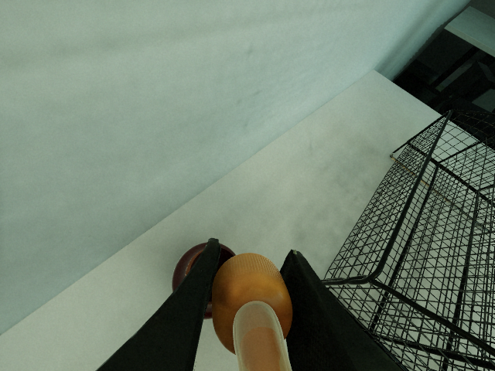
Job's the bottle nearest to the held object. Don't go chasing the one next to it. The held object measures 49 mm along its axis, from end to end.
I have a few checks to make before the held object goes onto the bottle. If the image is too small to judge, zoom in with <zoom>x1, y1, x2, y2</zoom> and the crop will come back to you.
<zoom>130, 161, 340, 371</zoom>
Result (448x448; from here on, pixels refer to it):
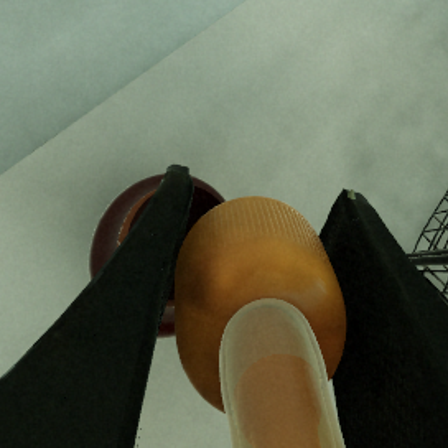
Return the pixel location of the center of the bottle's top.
(180, 238)
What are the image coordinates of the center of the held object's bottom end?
(251, 271)
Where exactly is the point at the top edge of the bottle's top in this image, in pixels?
(185, 184)
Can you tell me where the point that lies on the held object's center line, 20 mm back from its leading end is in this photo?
(264, 331)
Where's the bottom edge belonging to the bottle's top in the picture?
(176, 300)
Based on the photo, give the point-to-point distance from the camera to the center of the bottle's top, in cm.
10.5 cm
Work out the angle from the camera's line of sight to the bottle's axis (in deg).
6.1
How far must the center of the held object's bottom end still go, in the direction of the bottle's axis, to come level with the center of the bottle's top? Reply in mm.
Unclear when looking along the axis: probably 1 to 13 mm. A side view would help.
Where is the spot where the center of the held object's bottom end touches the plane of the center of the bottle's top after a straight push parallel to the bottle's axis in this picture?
(244, 271)
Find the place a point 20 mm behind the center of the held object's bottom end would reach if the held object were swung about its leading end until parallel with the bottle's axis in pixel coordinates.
(277, 269)
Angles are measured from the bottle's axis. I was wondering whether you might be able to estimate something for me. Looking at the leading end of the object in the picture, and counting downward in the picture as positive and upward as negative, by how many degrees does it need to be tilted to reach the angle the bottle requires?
+27.1°
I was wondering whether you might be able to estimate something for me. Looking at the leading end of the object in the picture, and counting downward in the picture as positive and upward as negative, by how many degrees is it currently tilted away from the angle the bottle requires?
-27.1°
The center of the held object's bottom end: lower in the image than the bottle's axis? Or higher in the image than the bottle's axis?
lower
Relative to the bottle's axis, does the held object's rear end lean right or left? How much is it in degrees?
5.4° left
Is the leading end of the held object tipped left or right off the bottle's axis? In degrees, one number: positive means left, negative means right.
-5.4
